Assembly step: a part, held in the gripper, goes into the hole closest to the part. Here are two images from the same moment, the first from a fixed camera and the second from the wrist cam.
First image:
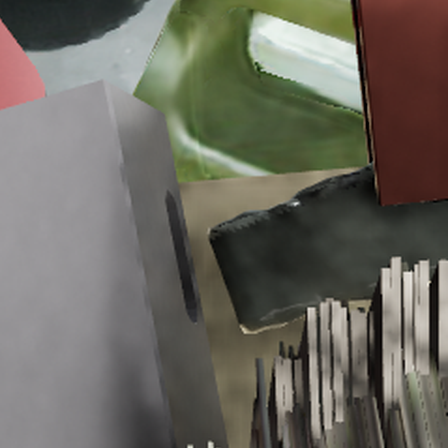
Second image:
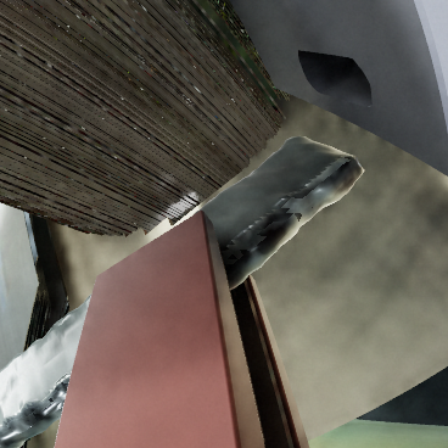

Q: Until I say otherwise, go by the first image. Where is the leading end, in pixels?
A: (223, 282)
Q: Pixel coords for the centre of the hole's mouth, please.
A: (181, 256)
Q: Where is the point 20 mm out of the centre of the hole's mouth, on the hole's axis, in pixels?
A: (307, 234)
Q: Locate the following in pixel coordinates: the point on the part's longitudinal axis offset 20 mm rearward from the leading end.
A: (337, 245)
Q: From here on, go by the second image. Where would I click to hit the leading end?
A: (331, 151)
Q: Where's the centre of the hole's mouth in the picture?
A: (331, 77)
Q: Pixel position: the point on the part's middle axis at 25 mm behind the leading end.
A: (233, 228)
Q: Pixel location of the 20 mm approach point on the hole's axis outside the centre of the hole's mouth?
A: (230, 131)
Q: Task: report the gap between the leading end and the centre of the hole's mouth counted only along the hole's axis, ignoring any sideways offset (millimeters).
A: 3.2
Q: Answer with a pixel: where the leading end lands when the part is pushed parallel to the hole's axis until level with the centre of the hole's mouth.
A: (344, 144)
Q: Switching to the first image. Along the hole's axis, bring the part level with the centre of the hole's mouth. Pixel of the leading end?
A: (205, 284)
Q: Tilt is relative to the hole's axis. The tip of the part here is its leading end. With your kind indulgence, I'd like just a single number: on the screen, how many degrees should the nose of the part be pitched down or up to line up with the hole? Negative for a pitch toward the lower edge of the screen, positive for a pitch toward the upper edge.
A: +9°
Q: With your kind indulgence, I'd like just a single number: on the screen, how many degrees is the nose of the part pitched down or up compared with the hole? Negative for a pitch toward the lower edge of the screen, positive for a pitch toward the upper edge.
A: -9°
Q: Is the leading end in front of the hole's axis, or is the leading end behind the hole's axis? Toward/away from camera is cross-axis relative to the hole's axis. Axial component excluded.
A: behind
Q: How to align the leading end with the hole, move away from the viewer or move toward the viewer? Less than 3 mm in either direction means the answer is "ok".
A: toward
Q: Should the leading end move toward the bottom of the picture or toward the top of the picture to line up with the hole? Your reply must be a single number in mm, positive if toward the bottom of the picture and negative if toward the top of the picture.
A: -5.9
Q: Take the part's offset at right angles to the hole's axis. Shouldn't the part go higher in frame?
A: Yes
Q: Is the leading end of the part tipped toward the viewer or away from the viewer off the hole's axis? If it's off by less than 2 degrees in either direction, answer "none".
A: toward
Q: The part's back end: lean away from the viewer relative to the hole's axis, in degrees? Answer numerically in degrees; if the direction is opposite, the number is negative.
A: +4
